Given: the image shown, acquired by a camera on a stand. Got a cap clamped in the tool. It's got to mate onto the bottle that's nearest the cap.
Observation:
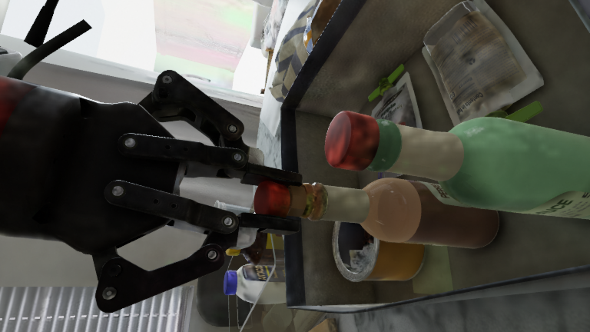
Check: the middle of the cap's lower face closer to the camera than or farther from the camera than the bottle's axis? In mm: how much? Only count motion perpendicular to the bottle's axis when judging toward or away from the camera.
closer, 0.4 mm
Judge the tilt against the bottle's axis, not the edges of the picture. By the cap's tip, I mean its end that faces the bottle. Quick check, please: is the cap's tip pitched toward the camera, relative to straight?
No
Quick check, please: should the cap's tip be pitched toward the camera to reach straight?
Yes
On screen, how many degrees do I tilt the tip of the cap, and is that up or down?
5°, up
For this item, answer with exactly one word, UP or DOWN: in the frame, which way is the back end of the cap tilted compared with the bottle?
UP
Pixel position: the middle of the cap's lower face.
(279, 203)
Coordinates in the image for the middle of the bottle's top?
(286, 200)
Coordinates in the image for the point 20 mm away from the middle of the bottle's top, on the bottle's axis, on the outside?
(257, 197)
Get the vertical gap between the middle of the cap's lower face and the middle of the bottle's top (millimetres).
4.9 mm
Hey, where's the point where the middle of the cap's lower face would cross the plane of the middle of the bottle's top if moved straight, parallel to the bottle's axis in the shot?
(286, 204)
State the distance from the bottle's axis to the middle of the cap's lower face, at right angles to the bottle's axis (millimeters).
2.6 mm
